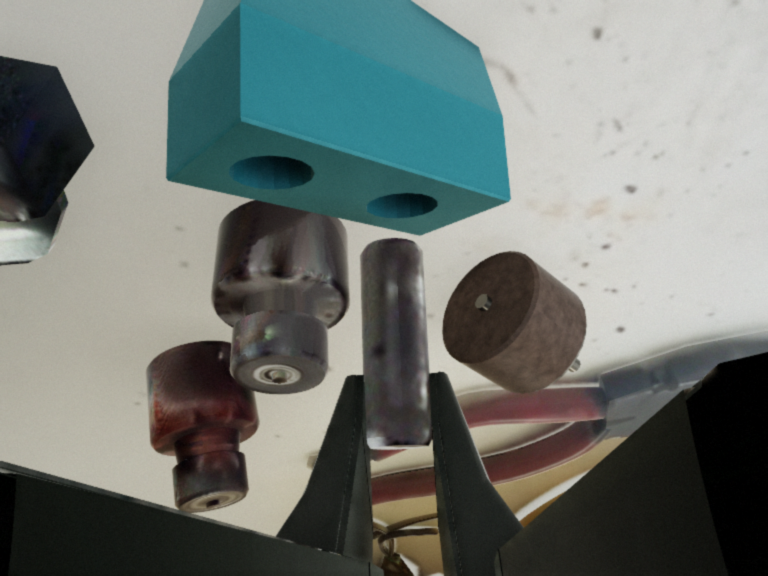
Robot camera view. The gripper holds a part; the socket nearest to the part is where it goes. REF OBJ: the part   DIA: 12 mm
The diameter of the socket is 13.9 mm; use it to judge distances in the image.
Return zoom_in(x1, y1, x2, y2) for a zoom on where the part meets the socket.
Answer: zoom_in(180, 100, 540, 460)
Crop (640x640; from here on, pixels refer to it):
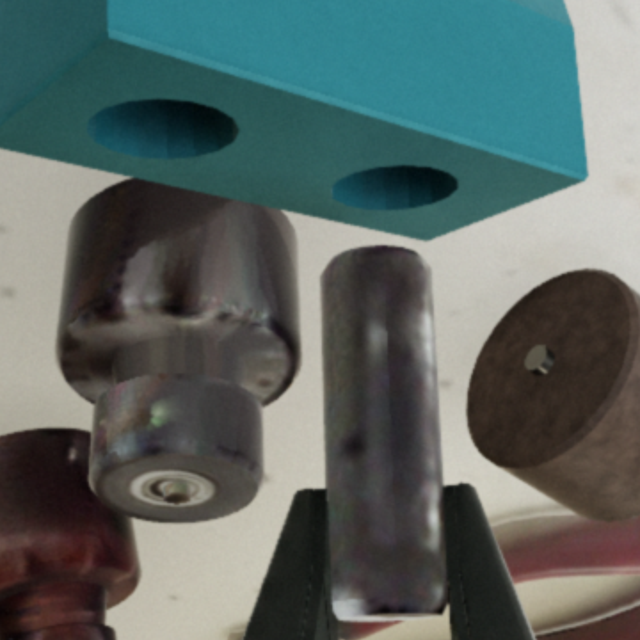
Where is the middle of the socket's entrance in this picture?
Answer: [394, 189]
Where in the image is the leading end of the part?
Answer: [375, 262]
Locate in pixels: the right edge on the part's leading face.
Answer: [432, 260]
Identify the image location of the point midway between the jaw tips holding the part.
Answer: [396, 587]
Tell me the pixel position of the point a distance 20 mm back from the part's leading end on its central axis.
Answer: [383, 443]
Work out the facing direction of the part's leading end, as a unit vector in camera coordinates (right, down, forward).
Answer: [-0.04, -0.95, 0.31]
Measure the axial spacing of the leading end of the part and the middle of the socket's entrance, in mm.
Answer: 8.2
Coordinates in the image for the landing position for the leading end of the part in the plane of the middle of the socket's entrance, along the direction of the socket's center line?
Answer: [371, 191]
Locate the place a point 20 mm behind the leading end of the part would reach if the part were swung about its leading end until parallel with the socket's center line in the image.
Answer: [386, 445]
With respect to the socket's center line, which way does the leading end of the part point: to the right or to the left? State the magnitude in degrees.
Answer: 1° right
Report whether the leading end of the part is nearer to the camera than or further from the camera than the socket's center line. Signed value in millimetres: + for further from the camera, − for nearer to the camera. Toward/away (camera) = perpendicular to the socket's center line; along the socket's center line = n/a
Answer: 0.5
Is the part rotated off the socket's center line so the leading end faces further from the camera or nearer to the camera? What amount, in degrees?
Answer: 5° further
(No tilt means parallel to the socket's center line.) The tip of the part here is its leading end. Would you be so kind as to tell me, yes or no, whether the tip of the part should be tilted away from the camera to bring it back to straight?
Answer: No
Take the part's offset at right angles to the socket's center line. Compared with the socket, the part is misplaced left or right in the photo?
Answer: Left
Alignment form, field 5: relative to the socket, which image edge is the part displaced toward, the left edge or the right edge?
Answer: Left edge
